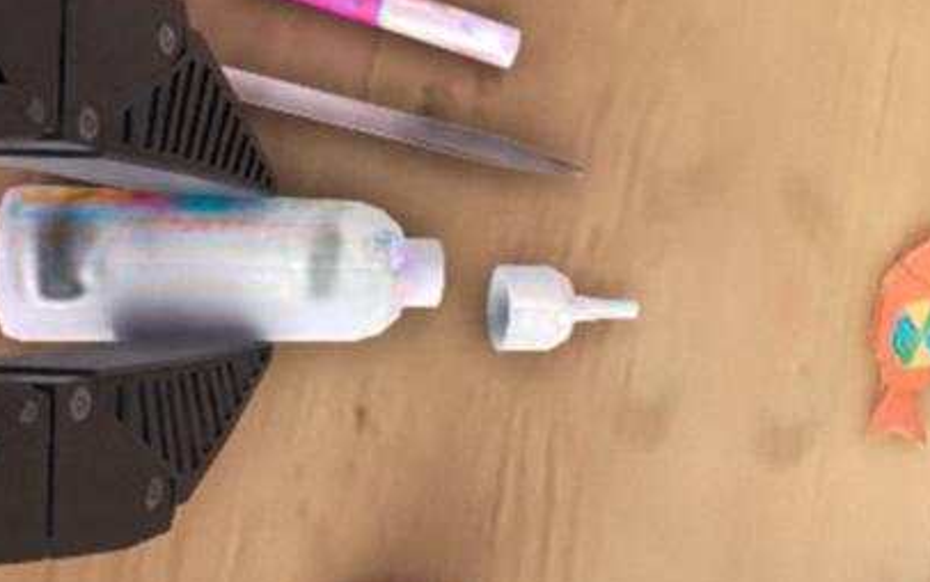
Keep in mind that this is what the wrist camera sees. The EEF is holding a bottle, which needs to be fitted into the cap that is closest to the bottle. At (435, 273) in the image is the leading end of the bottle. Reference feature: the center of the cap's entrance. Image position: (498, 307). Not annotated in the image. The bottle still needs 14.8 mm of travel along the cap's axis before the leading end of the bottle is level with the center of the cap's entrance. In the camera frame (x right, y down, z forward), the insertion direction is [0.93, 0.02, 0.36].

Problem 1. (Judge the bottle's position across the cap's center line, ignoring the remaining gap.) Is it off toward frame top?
Yes

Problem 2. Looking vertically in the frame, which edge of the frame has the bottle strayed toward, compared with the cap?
The top edge
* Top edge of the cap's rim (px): (499, 271)
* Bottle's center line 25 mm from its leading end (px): (324, 270)
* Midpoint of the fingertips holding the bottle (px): (212, 267)
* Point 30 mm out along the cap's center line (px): (369, 305)
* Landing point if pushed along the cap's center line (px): (497, 274)
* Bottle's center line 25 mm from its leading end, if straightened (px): (324, 269)
